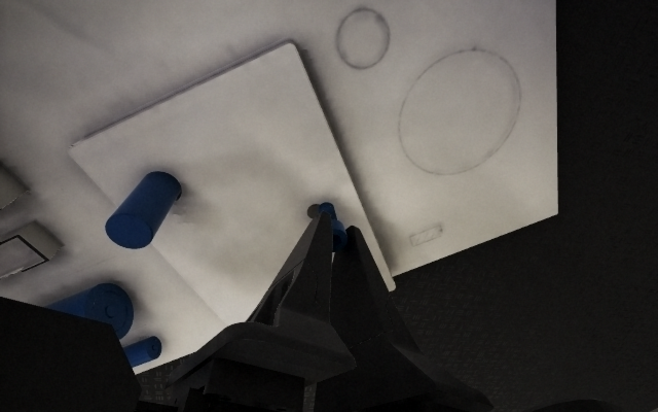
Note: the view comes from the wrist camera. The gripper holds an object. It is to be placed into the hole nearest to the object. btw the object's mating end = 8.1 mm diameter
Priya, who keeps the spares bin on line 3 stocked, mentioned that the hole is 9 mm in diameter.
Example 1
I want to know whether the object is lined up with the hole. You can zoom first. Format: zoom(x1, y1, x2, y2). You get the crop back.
zoom(280, 160, 390, 270)
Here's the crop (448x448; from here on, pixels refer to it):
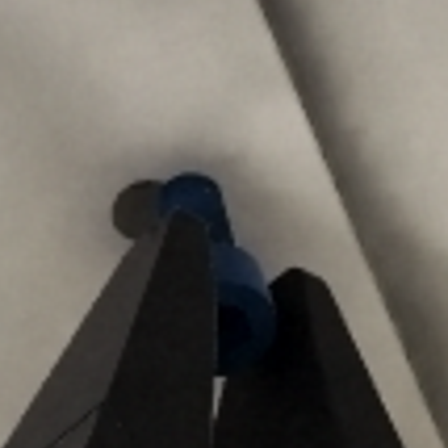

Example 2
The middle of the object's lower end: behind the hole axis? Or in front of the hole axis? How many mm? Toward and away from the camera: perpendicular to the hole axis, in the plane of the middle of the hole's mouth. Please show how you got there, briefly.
Leading end at (189,199), hole at (148,212)
Gap along the axis ≈ 1.3 mm
Pushed straight in, it lands at (187,193)
Its miss has a component of 11.6 px toward the viewer
Scale that way ≈ 6.78 px/mm
Offset = 11.6 / 6.78 = 1.7 mm
Answer: In front, 1.7 mm

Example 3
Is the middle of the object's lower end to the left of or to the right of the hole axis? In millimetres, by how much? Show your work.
Leading end at (189,199), hole at (148,212)
Gap along the axis ≈ 1.3 mm
Pushed straight in, it lands at (187,193)
Its miss has a component of 42.5 px to the right
Scale that way ≈ 7.99 px/mm
Offset = 42.5 / 7.99 = 5.3 mm
Answer: Right, 5.3 mm

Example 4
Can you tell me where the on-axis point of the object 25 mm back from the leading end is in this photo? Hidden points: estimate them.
(214,314)

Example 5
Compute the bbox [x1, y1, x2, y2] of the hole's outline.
[112, 181, 183, 242]

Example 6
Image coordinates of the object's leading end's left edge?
(156,205)

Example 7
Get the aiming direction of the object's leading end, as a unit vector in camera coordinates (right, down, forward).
[-0.12, -0.49, 0.86]

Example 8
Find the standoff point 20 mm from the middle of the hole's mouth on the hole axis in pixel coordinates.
(162,306)

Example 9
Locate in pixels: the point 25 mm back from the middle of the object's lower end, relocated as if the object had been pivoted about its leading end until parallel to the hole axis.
(214,319)
